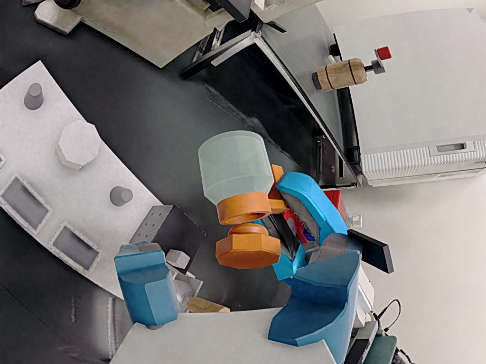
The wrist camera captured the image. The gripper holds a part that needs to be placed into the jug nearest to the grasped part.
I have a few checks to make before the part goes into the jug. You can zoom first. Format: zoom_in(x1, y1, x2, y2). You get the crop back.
zoom_in(180, 190, 280, 290)
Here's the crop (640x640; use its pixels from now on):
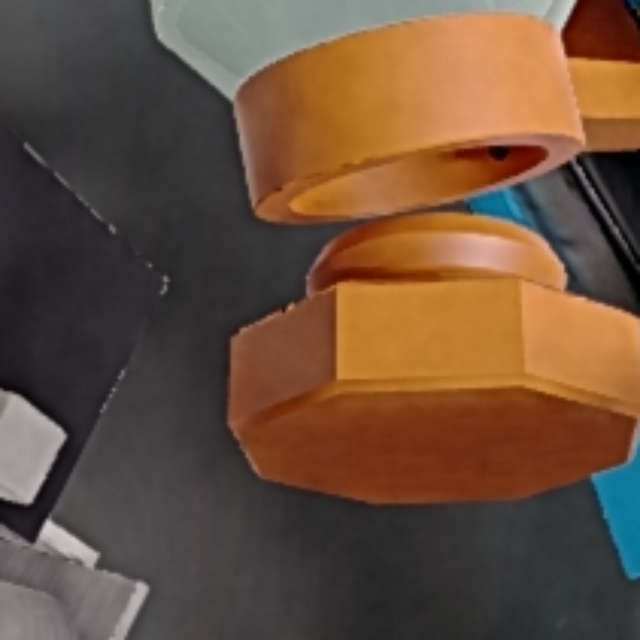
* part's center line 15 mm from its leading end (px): [438, 385]
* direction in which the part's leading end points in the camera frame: [-0.01, -0.80, 0.60]
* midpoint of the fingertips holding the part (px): [435, 416]
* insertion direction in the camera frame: [-0.20, -0.92, 0.33]
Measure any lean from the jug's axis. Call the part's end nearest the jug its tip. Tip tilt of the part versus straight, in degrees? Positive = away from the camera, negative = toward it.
+18.3°
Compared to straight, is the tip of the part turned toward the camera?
No
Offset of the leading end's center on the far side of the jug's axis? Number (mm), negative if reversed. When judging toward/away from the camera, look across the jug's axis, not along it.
0
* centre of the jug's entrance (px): [420, 182]
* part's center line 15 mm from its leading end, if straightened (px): [462, 390]
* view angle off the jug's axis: 80.0°
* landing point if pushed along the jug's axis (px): [418, 182]
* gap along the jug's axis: 10 mm
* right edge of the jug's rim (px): [550, 154]
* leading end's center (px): [435, 265]
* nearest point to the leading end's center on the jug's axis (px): [437, 264]
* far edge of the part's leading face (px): [439, 312]
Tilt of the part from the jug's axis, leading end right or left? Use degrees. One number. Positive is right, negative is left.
+9.4
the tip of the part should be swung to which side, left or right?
left
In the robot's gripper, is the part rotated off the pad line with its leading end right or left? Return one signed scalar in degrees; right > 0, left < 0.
+2.0
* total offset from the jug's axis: 0 mm
